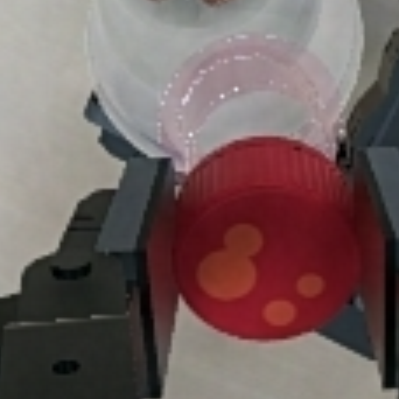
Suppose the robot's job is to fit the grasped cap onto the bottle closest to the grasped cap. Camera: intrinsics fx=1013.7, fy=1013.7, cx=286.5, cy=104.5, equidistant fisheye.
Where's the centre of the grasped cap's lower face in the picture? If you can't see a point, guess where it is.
x=265, y=216
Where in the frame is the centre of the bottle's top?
x=261, y=155
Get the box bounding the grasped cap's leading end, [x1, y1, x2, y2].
[174, 135, 354, 291]
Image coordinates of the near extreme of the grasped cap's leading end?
x=236, y=139
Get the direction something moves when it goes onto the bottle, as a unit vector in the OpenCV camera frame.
[-0.16, -0.31, 0.94]
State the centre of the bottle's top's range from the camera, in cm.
16.4 cm
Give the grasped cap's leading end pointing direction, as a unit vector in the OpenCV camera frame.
[-0.05, -0.40, 0.91]
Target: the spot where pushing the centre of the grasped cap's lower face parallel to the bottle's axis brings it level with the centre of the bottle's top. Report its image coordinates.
x=262, y=208
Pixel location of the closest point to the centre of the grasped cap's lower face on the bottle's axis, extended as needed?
x=263, y=162
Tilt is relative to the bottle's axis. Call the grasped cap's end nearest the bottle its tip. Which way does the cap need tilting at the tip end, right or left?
Left
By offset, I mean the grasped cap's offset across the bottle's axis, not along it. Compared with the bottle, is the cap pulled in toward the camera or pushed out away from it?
Pushed out
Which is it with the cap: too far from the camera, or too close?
Too far from the camera, 9.0 mm.
